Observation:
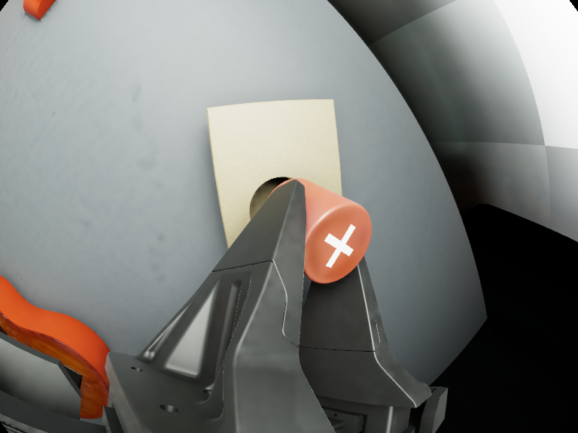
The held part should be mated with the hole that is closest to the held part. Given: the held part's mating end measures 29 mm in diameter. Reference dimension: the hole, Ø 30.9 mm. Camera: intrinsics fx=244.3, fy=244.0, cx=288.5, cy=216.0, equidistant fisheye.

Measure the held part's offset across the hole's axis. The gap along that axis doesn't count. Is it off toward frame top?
Yes
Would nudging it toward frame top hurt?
Yes
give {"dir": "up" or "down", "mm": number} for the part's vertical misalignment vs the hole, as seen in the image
{"dir": "up", "mm": 1.8}
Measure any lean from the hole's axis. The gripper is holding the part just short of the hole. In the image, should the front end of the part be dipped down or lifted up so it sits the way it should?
down
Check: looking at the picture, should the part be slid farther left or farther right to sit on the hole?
Farther left
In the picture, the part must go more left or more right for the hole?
More left
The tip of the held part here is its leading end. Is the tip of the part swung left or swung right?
It's swung left.
